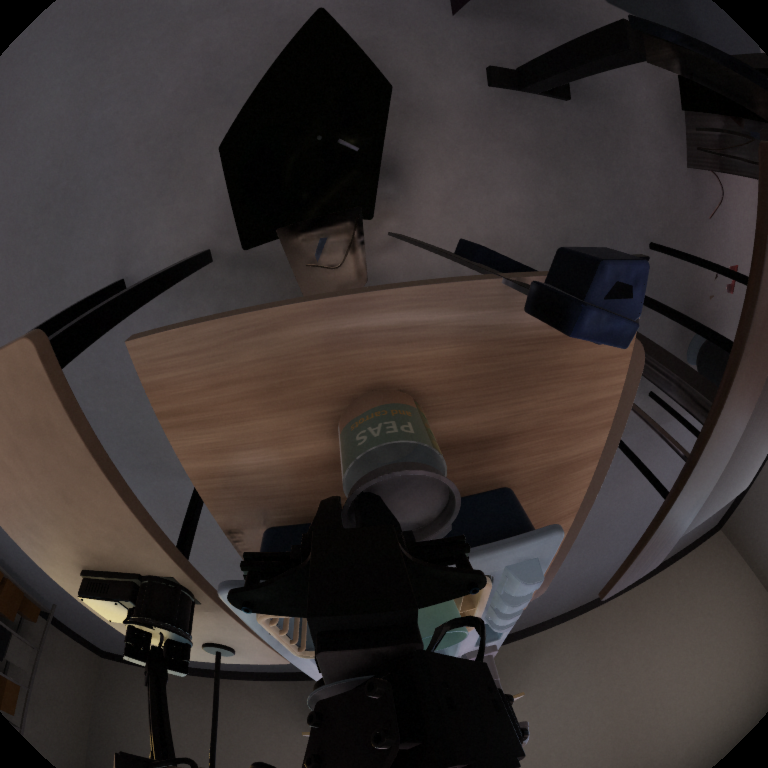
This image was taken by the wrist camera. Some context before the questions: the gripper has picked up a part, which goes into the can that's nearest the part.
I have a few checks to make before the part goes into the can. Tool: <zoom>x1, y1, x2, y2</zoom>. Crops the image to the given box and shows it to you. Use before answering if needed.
<zoom>310, 400, 500, 590</zoom>
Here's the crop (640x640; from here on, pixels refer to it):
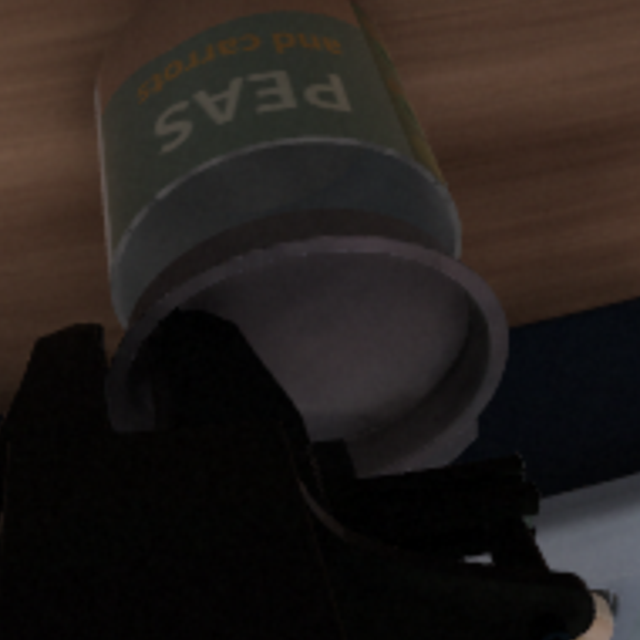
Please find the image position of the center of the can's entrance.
[289, 274]
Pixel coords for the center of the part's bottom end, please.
[300, 340]
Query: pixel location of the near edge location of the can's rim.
[258, 148]
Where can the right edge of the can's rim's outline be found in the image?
[456, 231]
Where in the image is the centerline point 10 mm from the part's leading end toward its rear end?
[311, 384]
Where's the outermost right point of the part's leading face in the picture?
[471, 296]
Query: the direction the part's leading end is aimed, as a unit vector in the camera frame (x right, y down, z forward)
[-0.14, -0.47, 0.87]
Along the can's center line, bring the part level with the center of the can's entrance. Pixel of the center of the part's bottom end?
[286, 282]
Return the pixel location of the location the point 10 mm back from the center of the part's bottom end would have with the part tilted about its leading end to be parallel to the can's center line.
[311, 385]
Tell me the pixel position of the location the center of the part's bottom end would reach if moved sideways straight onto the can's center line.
[304, 332]
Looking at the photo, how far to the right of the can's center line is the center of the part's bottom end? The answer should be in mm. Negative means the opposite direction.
-1
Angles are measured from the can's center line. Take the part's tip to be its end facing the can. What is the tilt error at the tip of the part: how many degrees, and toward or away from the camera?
2° away from the camera
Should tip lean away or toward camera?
toward
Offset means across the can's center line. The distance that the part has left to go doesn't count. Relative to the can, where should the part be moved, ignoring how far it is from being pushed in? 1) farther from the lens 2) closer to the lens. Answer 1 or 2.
2
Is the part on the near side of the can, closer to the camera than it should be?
No
